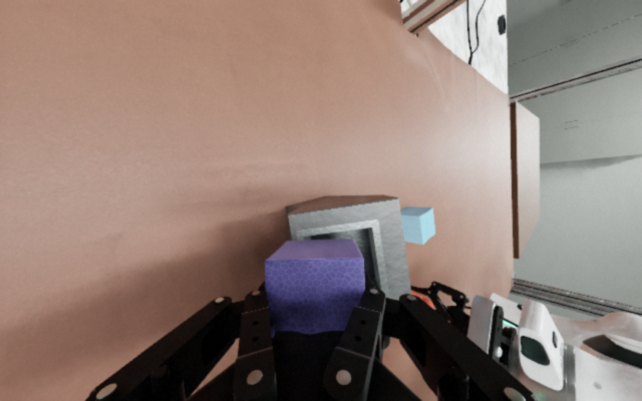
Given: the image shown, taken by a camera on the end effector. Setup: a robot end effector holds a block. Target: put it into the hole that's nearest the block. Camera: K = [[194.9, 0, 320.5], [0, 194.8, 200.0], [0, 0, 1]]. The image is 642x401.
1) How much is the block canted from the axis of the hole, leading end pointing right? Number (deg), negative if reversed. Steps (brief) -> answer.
Leading end at (320, 273)
50 mm back along its center line: (316, 301)
If it were straight, that would be at (313, 308)
The difference has a component of 3.1 px right
At about 1.56 px/mm, that's 3.1 / 1.56 = 2.0 mm
Its tail end leans asin(2.0 / 50) = 2° that way, so its leading end points left
Answer: -2
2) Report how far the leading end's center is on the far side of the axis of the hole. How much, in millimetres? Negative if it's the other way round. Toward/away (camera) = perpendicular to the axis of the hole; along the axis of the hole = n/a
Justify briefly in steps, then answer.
Leading end at (320, 273), hole at (342, 265)
Gap along the axis ≈ 4.4 mm
Pushed straight in, it lands at (321, 271)
Its miss has a component of 8.3 px away from the camera
Scale that way ≈ 1.06 px/mm
Offset = 8.3 / 1.06 = 7.8 mm
Answer: 7.8
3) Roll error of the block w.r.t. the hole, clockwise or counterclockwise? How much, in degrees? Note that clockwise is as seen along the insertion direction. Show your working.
Across its leading end, its midline runs from (287, 274) to (354, 272)
Matched to the hole, that would run from (287, 278) to (354, 269)
So it's rolled about 6° clockwise
Answer: clockwise, 6°
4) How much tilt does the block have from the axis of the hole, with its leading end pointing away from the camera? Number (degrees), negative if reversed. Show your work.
If it were straight, the block would be seen about 25° from end-on
It's seen about 20° from end-on
Its tail end leans 25 - 20 = 5° toward the camera, so its leading end points away from the camera
Answer: 5
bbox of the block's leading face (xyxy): [286, 238, 356, 308]
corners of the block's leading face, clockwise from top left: (286, 240), (353, 238), (356, 307), (288, 308)
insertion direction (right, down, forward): [0.10, -0.07, 0.99]
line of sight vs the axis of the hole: 23°
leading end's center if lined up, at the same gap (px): (342, 267)
